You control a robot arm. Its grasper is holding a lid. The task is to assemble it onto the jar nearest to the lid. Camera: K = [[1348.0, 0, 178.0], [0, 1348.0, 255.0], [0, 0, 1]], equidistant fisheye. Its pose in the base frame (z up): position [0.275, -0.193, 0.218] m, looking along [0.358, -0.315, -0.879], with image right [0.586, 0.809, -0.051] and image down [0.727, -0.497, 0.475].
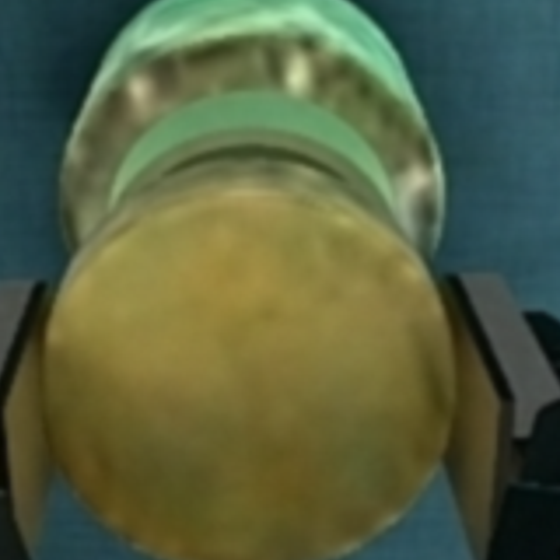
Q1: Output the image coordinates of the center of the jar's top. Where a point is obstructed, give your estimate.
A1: (251, 267)

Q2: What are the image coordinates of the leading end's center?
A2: (247, 348)

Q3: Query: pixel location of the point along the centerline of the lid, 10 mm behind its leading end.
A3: (247, 381)

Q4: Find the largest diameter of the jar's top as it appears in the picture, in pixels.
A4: 304

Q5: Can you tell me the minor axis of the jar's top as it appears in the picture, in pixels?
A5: 265

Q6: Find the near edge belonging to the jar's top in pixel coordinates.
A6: (252, 126)

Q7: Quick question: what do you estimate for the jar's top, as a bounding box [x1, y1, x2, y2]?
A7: [100, 126, 403, 393]

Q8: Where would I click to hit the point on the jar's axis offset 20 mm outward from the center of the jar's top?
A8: (250, 344)

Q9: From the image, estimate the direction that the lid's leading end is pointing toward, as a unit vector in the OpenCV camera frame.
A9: [0.04, -0.31, 0.95]

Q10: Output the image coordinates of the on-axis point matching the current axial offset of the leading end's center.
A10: (250, 372)

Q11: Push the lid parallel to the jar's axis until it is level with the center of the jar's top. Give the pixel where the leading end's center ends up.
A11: (248, 245)

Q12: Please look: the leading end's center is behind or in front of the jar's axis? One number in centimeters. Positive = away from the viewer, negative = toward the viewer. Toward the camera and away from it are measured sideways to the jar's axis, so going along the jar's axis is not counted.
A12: -0.35

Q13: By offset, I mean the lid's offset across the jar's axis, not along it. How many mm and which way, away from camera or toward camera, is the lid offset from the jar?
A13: 3.5 mm toward the camera.

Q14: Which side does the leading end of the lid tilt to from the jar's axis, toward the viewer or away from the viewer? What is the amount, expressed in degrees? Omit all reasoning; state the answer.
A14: 10° away

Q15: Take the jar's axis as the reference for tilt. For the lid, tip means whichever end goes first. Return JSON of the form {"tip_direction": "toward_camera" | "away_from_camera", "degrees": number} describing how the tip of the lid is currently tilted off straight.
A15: {"tip_direction": "away_from_camera", "degrees": 10}

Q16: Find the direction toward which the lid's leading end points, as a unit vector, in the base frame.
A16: [0.14, -0.12, -0.98]

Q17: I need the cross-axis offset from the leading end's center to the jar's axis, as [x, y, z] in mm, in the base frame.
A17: [3.1, -1.6, 0.0]
